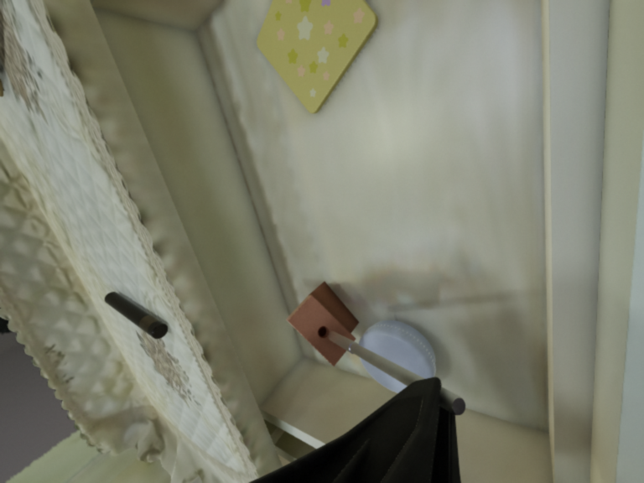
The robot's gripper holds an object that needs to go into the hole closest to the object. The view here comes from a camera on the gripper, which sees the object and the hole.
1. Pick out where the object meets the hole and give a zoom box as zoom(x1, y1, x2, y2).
zoom(280, 310, 380, 410)
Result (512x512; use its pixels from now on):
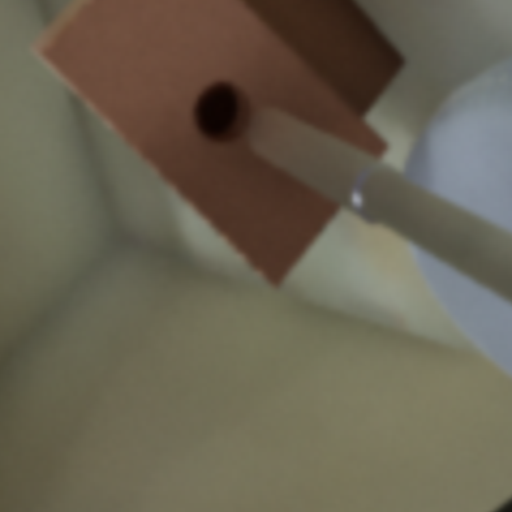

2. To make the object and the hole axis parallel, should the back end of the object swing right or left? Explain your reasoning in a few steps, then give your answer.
Leading end at [269, 132]
50 mm back along its center line: [381, 194]
If it were straight, that would be at [356, 170]
The difference has a component of 25.2 px right
At about 6.8 px/mm, that's 25.2 / 6.8 = 3.7 mm
Its back end leans asin(3.7 / 50) = 4° that way, so its leading end points left
Final answer: left

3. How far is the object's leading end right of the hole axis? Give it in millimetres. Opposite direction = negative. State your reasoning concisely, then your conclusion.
Leading end at [269, 132], hole at [223, 112]
Gap along the axis ≈ 24.4 mm
Pushed straight in, it lands at [238, 119]
Its miss has a component of 15.6 px right
Scale that way ≈ 5.08 px/mm
Offset = 15.6 / 5.08 = 3.1 mm
Final answer: 3.1

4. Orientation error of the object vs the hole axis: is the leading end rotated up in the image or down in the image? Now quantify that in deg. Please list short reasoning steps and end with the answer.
Leading end at [269, 132]
50 mm back along its center line: [381, 194]
If it were straight, that would be at [356, 170]
The difference has a component of 25.1 px down in the image
At about 7.56 px/mm, that's 25.1 / 7.56 = 3.3 mm
Its back end leans asin(3.3 / 50) = 4° that way, so its leading end points up in the image
Final answer: up, 4°
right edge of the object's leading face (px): [292, 131]
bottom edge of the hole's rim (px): [223, 142]
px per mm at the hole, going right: 5.1
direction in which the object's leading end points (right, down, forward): [-0.28, 0.16, 0.95]
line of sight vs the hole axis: 13°
